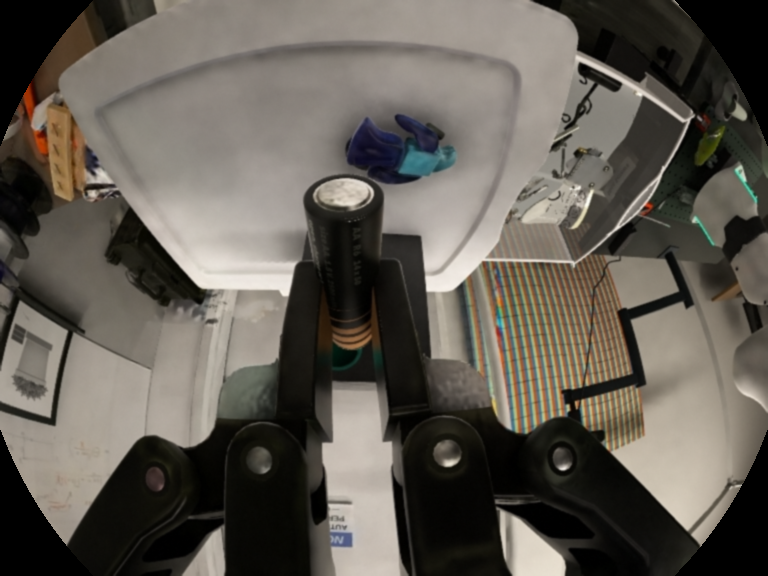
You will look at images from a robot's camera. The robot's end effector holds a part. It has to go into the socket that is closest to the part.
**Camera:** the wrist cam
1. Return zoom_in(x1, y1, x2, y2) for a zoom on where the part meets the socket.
zoom_in(220, 170, 450, 400)
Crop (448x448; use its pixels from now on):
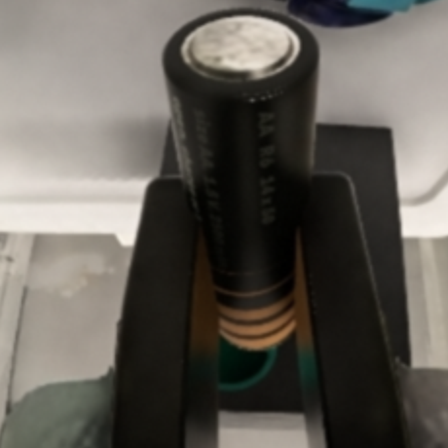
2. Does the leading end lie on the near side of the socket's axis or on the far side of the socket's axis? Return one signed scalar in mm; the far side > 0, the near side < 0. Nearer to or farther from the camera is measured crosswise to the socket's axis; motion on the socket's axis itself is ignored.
-4.3
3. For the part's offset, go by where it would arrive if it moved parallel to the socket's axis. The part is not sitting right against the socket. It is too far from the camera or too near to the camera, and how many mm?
Too near to the camera, by 4.3 mm.
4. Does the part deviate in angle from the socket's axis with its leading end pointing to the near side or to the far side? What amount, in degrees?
8.4° to the near side
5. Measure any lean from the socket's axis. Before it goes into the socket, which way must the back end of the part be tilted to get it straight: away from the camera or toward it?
The back end must be tilted 8.4° toward the camera.
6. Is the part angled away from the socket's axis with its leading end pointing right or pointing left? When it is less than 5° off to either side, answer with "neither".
neither
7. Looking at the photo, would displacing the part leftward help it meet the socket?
Yes
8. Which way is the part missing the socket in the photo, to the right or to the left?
It's missing it to the right.
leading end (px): (257, 314)
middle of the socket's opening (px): (229, 343)
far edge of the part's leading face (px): (252, 279)
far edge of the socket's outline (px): (224, 304)
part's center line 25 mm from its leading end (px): (250, 220)
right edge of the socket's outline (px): (270, 338)
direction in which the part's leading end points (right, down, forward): [-0.06, 0.59, 0.81]
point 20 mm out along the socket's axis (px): (222, 311)
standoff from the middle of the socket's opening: 28.7 mm
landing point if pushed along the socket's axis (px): (258, 359)
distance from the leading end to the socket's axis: 7.2 mm
